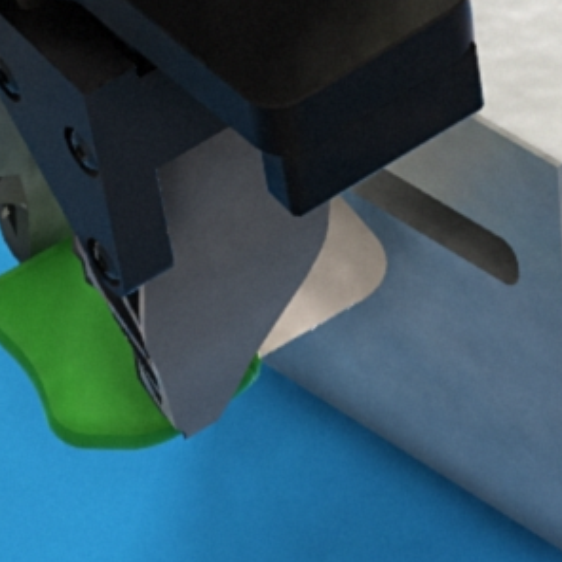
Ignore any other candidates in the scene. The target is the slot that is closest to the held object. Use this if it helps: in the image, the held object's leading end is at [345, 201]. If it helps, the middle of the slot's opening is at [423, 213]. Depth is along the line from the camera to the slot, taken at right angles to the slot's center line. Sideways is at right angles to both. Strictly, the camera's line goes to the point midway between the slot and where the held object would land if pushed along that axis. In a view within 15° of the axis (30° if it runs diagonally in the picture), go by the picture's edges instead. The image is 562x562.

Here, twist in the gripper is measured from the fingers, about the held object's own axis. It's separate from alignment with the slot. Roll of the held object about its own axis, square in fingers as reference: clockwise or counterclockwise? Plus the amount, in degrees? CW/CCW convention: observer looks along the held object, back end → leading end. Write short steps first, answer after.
Across its leading end, its midline runs from [296, 144] to [395, 259]
Square in the fingers, that would run from [296, 159] to [395, 245]
So it's rolled about 16° clockwise
Answer: clockwise, 16°
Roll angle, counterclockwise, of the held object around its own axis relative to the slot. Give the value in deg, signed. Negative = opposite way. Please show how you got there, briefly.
Across its leading end, its midline runs from [296, 144] to [395, 259]
Matched to the slot, that would run from [296, 158] to [395, 245]
So it's rolled about 16° clockwise
Answer: -16
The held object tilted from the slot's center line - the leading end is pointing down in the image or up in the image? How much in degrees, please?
down, 8°
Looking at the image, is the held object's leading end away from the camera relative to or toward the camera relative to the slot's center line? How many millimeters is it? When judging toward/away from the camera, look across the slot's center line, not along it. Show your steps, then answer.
Leading end at [345, 201], slot at [423, 213]
Gap along the axis ≈ 2.3 mm
Pushed straight in, it lands at [358, 191]
Its miss has a component of 36.6 px away from the camera
Scale that way ≈ 3.99 px/mm
Offset = 36.6 / 3.99 = 9.2 mm
Answer: away, 9.2 mm
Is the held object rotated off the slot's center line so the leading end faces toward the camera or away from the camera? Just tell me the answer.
toward
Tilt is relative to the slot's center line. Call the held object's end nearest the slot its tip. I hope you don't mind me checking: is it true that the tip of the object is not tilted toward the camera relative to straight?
No
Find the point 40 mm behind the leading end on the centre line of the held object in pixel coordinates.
[82, 358]
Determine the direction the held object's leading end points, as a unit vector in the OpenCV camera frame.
[0.79, -0.48, 0.39]
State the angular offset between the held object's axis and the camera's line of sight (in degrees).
67°
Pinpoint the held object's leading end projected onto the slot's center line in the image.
[411, 223]
